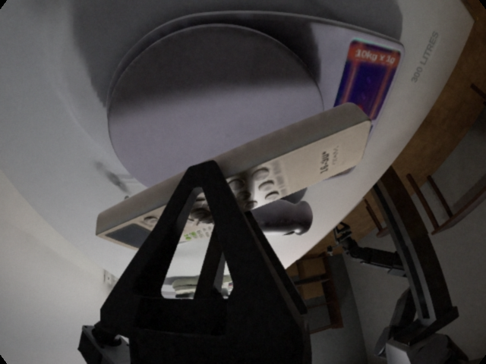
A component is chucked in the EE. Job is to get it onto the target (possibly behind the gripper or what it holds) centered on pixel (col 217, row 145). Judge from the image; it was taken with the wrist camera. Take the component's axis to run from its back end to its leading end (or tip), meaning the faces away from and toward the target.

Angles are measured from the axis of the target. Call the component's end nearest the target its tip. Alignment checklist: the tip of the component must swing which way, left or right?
right
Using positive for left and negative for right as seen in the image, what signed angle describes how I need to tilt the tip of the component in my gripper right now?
-9°
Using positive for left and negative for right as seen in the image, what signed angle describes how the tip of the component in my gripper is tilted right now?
9°
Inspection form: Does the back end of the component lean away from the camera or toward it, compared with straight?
The back end leans 3° away from the camera.
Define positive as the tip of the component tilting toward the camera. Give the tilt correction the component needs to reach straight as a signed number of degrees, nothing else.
-3
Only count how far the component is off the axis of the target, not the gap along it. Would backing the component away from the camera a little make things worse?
Yes
